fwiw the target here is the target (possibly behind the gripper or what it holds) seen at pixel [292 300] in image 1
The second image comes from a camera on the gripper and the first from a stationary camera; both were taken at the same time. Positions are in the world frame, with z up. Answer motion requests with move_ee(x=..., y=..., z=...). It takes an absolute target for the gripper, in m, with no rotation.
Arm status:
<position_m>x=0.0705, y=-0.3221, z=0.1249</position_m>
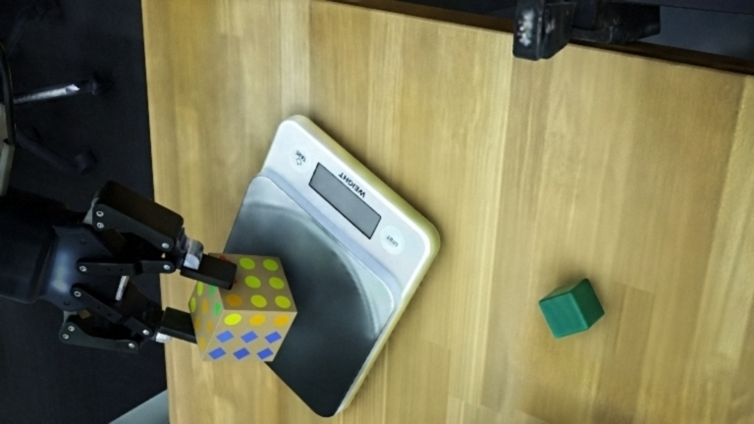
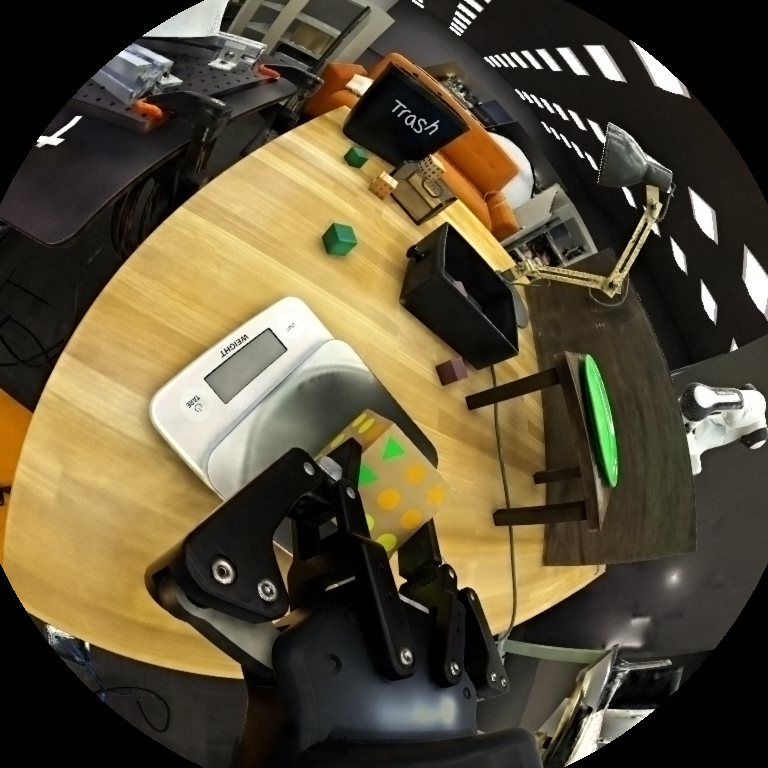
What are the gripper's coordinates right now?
x=0.0705, y=-0.3221, z=0.1249
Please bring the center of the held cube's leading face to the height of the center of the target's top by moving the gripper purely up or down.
move_ee(x=0.0705, y=-0.3221, z=0.1079)
